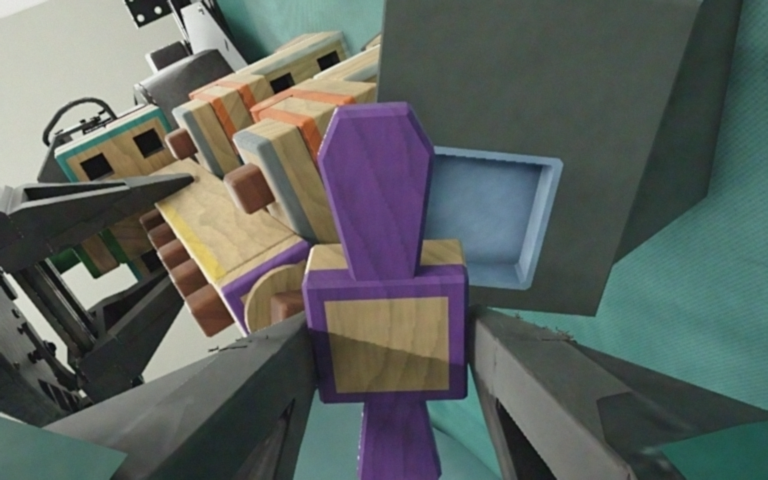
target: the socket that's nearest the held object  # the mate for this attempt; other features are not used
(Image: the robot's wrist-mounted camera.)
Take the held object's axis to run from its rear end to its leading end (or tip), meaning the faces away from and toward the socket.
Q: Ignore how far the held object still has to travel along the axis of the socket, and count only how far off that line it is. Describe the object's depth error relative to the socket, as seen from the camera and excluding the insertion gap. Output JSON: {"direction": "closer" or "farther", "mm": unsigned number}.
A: {"direction": "farther", "mm": 5}
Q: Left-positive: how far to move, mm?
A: -21 mm
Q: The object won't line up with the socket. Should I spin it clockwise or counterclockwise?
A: Spin it 9° clockwise.
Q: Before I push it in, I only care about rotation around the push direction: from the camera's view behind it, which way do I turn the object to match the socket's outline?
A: Clockwise
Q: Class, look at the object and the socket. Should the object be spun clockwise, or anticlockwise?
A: clockwise
